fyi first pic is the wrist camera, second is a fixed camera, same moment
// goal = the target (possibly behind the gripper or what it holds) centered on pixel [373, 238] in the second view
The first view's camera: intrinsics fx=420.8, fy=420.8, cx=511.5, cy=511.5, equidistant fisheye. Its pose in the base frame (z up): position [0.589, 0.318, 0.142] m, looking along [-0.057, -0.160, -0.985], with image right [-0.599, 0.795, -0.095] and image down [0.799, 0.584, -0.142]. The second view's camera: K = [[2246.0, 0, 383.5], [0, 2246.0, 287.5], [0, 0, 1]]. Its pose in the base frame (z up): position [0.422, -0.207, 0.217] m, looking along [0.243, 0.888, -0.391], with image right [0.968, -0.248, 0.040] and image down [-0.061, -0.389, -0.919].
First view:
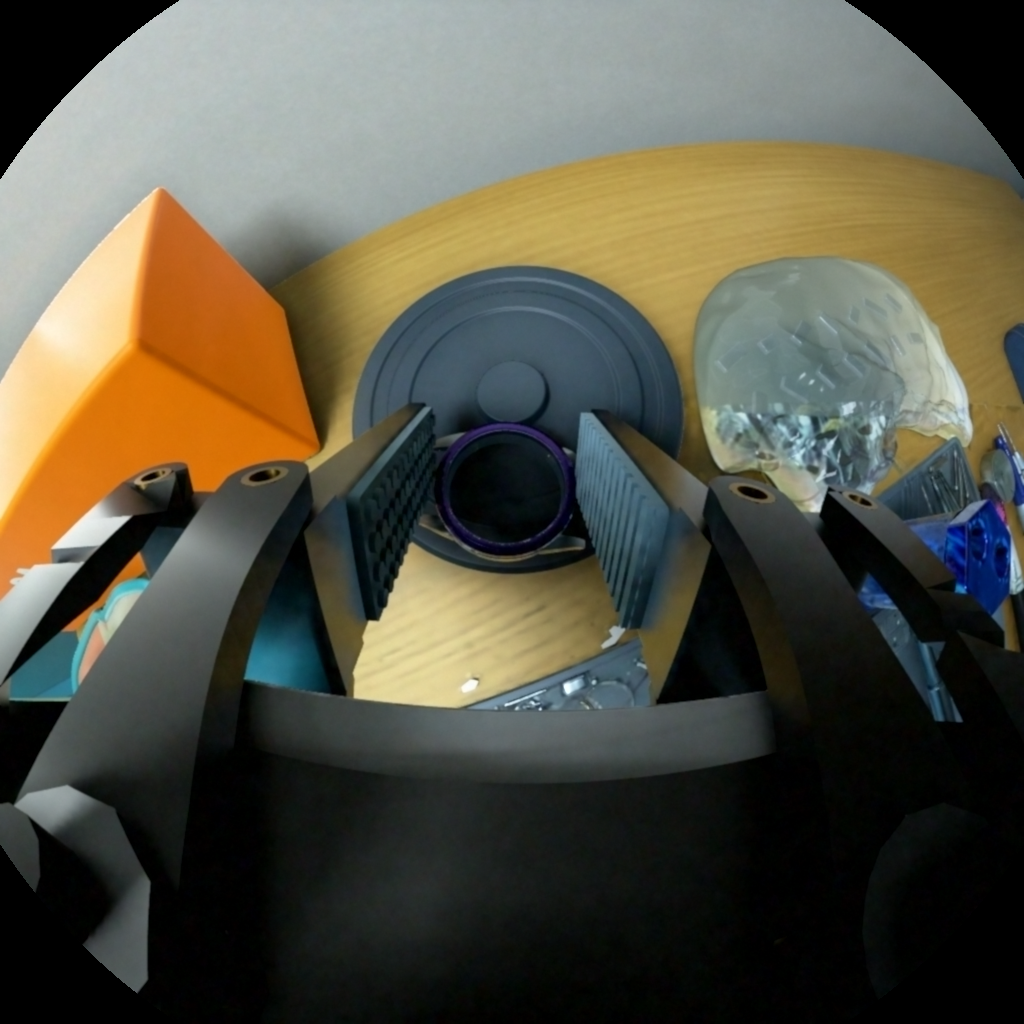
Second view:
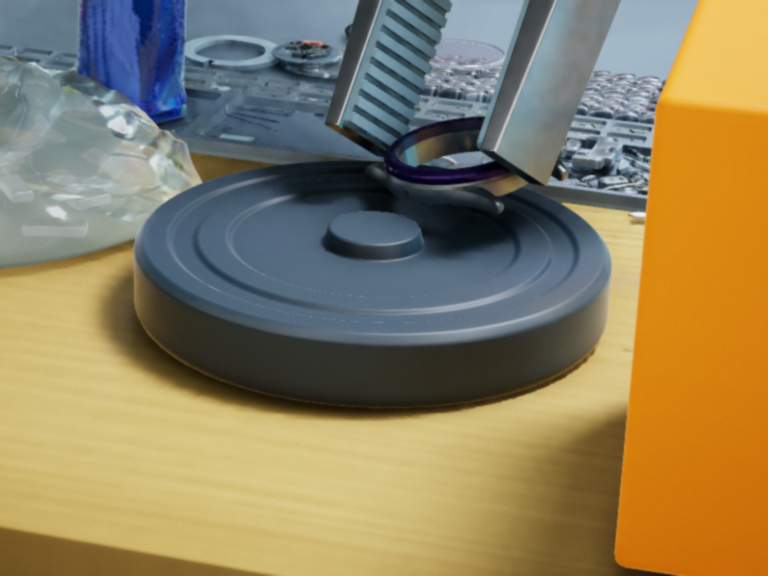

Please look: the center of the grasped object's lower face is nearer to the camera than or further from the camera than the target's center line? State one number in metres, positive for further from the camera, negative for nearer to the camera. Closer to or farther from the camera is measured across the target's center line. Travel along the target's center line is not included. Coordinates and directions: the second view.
0.0267
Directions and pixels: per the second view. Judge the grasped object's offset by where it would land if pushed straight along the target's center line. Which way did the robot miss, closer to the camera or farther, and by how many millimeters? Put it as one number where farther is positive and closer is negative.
+26.7 mm
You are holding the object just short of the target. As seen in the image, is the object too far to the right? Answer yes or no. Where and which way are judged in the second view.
Yes
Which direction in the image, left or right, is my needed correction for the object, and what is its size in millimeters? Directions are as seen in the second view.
Left, 21.5 mm
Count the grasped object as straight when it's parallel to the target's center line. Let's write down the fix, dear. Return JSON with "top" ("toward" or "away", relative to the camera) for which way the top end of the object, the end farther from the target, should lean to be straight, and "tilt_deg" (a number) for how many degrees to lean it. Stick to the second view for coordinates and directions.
{"top": "away", "tilt_deg": 2}
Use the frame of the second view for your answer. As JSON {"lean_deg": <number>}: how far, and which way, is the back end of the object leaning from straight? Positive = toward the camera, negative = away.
{"lean_deg": 2}
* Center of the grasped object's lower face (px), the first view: (505, 495)
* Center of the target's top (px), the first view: (511, 394)
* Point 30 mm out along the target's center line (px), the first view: (500, 347)
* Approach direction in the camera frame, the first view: [0.09, 0.14, 0.99]
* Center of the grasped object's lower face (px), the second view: (465, 179)
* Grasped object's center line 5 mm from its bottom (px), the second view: (462, 161)
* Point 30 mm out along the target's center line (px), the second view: (378, 119)
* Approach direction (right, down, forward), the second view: [-0.04, 0.92, 0.39]
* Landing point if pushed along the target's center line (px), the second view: (463, 203)
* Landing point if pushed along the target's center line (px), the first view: (507, 498)
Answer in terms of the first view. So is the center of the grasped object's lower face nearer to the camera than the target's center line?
Yes
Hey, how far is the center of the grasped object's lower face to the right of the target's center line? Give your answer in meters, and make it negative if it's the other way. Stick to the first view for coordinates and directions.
-0.0117
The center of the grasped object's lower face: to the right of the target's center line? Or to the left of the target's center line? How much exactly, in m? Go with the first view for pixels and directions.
Left, 0.0117 m
